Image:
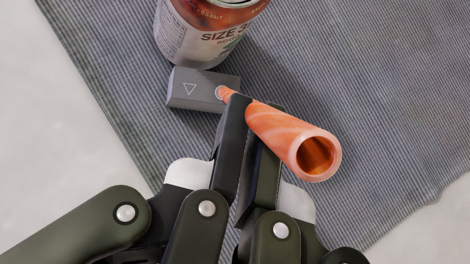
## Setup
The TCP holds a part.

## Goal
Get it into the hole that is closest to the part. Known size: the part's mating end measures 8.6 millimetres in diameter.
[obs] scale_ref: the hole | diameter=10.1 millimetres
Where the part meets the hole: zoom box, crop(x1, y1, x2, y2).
crop(170, 50, 270, 150)
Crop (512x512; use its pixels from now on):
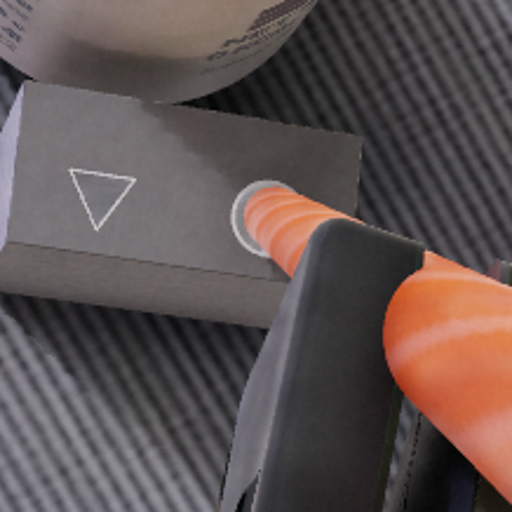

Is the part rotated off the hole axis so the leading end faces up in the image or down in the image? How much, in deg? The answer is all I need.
14° up

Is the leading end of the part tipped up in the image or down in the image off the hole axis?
up

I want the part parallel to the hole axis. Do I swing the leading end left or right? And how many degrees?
9° left

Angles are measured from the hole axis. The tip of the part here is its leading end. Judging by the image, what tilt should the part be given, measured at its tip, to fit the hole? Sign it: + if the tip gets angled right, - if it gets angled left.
-9°

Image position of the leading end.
(273, 216)

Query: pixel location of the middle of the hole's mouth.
(269, 218)

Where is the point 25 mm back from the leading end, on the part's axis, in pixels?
(286, 225)

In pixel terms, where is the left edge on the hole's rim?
(235, 216)

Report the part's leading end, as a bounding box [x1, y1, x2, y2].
[243, 186, 304, 247]

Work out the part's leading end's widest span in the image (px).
61

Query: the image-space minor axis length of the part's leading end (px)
60

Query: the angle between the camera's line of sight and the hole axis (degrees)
18

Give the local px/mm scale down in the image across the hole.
6.9

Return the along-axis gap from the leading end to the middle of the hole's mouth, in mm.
2

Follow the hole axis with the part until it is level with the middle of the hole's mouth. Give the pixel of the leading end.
(270, 219)

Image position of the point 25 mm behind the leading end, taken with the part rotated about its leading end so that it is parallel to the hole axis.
(318, 179)
